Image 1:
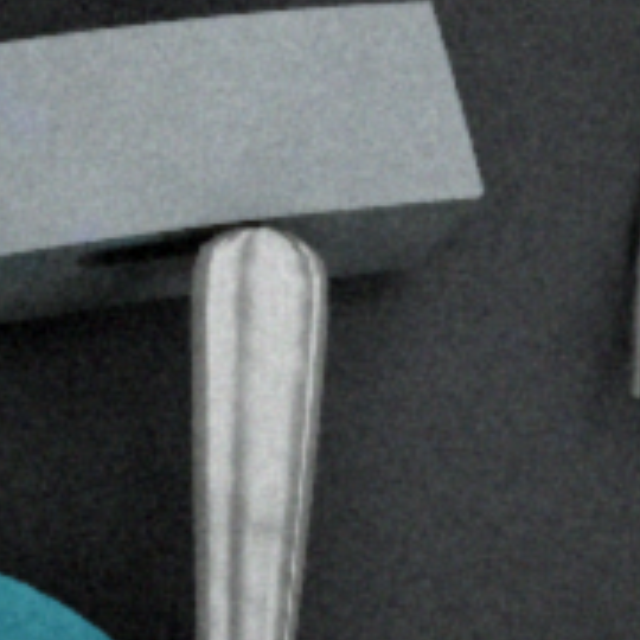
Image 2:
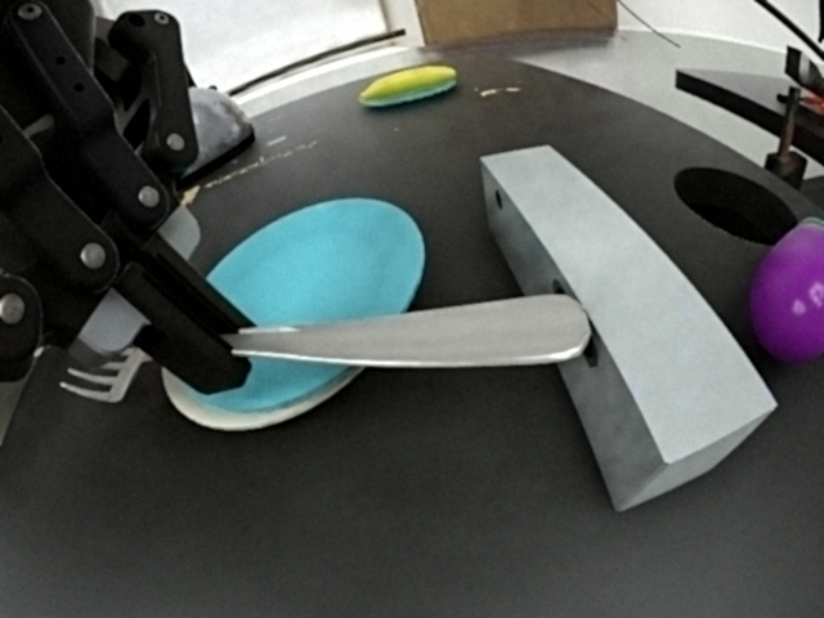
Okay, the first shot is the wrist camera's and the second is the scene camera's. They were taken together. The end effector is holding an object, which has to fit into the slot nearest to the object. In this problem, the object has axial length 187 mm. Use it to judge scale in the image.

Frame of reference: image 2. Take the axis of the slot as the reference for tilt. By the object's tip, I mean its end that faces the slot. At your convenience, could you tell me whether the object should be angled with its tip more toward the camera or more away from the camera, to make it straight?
Away
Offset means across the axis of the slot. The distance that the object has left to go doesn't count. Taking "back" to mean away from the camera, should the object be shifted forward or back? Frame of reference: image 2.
back
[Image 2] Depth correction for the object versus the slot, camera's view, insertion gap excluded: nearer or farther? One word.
farther
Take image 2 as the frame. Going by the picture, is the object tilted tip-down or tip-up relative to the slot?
tip-down
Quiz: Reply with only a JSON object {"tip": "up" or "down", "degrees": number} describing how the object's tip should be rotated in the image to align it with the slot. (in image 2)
{"tip": "up", "degrees": 9}
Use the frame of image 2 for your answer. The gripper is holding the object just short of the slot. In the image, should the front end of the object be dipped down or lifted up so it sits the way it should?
up
